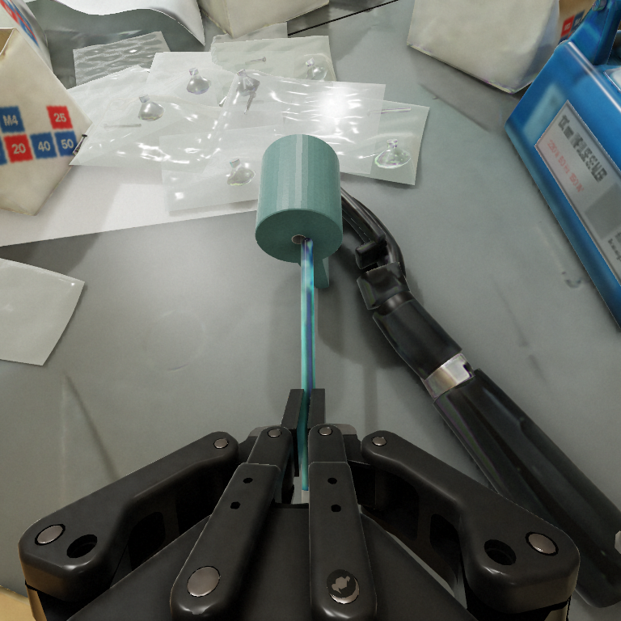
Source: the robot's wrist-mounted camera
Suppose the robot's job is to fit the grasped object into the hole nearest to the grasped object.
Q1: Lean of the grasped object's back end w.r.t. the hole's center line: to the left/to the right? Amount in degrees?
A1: right, 1 degree
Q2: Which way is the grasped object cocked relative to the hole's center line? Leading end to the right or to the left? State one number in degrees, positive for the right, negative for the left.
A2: -1
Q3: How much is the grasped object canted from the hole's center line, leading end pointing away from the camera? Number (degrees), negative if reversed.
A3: -5
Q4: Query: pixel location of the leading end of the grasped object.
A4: (306, 240)
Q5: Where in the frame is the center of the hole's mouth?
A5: (299, 239)
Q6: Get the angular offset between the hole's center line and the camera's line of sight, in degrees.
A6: 53 degrees
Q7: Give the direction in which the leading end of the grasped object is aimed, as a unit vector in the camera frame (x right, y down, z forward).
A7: [-0.01, -0.94, 0.34]
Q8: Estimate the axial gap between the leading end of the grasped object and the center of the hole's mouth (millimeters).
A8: 0.3 mm
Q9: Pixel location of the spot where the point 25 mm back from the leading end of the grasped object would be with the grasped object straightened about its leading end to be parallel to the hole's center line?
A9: (306, 276)
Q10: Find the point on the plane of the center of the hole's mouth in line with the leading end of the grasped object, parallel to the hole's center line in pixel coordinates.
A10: (306, 239)
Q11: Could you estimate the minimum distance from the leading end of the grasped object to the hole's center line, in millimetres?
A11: 4.6 mm
